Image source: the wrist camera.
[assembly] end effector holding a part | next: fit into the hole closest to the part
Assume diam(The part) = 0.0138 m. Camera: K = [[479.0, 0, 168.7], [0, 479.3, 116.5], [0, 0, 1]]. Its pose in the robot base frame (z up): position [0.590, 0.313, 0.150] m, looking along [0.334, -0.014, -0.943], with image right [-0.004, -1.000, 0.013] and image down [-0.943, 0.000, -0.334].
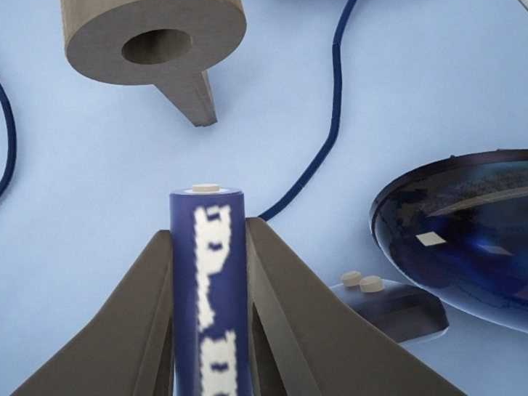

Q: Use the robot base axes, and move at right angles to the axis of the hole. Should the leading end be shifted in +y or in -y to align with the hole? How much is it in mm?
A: 4 mm +y
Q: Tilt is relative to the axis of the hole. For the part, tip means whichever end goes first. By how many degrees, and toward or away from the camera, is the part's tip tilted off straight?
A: 16 degrees, toward the camera.
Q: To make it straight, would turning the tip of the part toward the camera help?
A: No
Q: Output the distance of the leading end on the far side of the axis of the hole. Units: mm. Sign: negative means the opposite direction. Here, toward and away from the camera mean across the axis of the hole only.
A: -1
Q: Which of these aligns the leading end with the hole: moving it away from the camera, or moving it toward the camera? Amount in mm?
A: 1 mm away
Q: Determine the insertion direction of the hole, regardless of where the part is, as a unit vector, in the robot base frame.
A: [0.99, 0.16, 0.00]
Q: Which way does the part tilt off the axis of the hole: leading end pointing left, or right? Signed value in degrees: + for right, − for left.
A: 8
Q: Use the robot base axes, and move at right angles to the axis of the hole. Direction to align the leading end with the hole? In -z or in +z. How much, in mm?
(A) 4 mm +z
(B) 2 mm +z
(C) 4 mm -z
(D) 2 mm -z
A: D
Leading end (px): (205, 185)
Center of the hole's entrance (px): (157, 47)
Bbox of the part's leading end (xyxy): [167, 181, 243, 189]
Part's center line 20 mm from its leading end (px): (210, 295)
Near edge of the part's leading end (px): (205, 189)
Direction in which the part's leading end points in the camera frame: [-0.04, -1.00, 0.05]
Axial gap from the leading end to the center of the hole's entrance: 30 mm
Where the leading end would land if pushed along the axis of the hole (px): (177, 41)
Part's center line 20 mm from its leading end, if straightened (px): (227, 299)
